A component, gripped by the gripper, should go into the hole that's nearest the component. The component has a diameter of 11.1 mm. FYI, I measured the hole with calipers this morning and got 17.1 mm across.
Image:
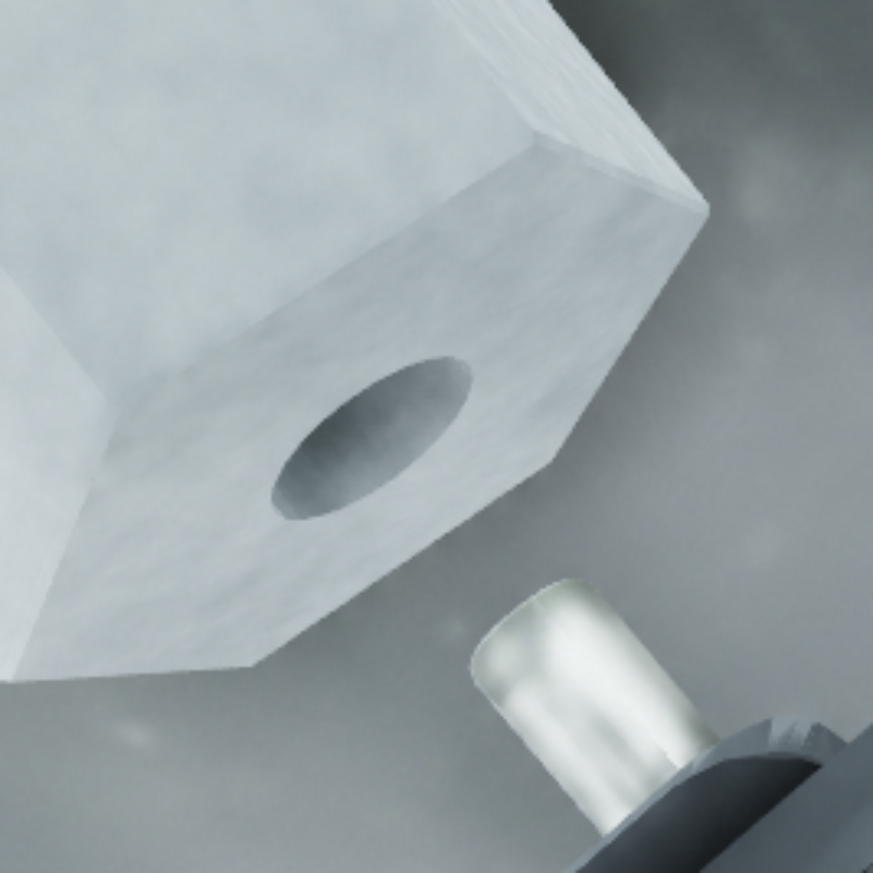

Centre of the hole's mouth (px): (373, 440)
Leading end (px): (521, 619)
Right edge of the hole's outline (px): (470, 366)
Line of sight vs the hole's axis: 70°
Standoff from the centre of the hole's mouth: 15.0 mm
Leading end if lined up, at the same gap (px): (505, 606)
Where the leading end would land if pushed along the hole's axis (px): (393, 457)
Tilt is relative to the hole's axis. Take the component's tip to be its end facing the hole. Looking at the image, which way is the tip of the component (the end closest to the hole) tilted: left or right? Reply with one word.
left
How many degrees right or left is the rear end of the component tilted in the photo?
2° right.
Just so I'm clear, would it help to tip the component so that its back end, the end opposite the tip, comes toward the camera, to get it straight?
Yes
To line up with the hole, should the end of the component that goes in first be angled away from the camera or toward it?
away
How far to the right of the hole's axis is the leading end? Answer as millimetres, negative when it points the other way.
+0.4
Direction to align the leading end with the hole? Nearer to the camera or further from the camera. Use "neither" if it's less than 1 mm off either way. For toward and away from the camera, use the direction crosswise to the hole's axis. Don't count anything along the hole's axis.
Nearer
